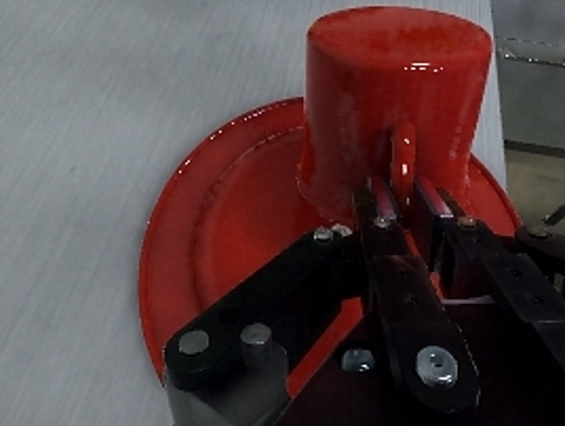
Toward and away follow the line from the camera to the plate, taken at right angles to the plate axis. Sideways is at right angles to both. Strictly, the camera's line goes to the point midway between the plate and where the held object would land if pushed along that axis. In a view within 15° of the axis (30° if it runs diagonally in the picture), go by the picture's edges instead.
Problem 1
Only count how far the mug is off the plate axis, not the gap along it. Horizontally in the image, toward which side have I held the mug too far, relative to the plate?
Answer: The right.

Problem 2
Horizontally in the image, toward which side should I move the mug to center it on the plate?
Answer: The left.

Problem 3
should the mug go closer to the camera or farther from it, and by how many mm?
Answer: closer to the camera, 24.1 mm

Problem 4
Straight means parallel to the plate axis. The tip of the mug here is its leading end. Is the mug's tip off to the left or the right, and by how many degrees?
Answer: The right, 11°

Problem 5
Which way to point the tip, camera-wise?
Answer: Away from the camera.

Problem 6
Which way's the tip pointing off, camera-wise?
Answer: Toward the camera.
